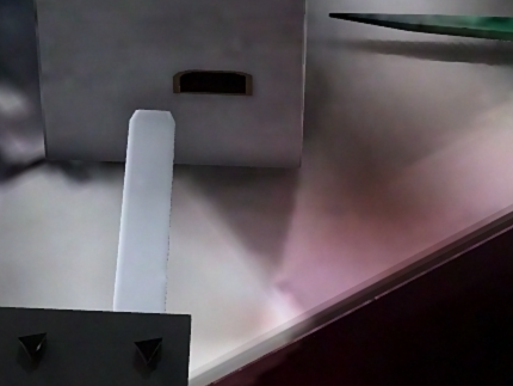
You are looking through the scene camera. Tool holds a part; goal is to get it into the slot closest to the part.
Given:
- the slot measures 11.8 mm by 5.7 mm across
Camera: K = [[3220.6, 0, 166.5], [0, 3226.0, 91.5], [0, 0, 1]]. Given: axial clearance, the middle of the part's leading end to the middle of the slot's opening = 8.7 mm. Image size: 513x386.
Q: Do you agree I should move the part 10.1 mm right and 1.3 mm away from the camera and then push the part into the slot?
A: Not yet. Swing the part's back end 16° towards the camera, pivoting on its leading end. Then make that move, and push it straight in.
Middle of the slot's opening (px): (212, 82)
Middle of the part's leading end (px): (153, 112)
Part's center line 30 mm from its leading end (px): (143, 273)
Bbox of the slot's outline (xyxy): [179, 71, 245, 93]
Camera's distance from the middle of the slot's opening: 57.2 cm
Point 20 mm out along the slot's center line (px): (206, 172)
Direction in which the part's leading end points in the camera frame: [0.05, -0.92, 0.38]
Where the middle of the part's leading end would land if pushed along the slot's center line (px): (156, 73)
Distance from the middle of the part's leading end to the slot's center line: 10.2 mm
